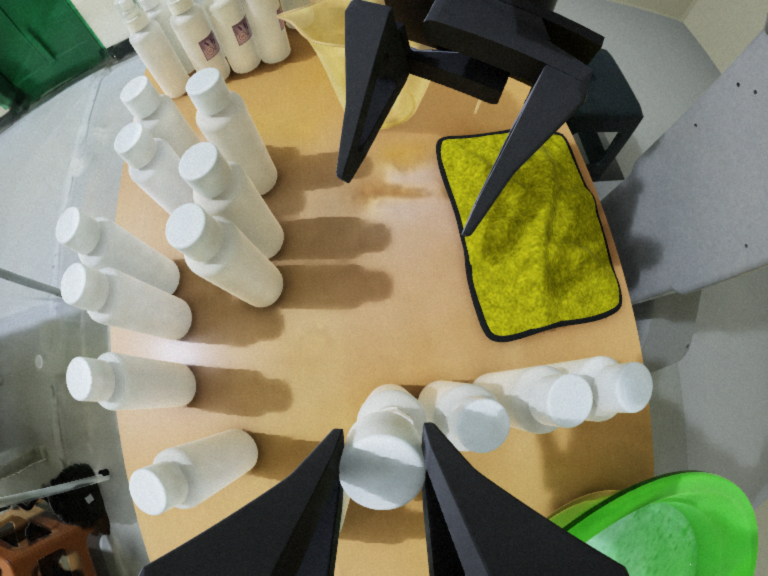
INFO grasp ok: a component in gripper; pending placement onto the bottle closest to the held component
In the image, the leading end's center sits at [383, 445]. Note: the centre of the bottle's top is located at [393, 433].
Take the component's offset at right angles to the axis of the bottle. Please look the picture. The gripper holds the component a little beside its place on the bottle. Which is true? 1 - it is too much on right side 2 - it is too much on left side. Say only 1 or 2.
2

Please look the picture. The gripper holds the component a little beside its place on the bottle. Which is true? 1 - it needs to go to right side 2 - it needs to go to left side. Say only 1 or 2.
1

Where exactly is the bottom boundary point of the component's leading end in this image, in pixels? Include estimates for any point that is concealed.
[383, 478]

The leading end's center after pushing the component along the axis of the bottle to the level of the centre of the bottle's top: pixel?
[383, 429]

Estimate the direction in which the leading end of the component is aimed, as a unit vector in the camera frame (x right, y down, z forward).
[0.01, 0.04, 1.00]

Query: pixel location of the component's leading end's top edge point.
[383, 411]

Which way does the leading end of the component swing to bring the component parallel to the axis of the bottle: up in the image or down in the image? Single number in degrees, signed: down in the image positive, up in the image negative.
+11

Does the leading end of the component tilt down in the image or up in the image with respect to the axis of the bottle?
Up

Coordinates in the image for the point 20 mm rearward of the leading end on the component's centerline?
[382, 471]

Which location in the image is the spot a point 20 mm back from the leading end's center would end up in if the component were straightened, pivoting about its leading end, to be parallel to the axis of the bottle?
[382, 459]

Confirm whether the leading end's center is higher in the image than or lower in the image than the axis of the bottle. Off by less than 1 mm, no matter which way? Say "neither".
Higher

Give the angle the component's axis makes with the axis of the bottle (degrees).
11°
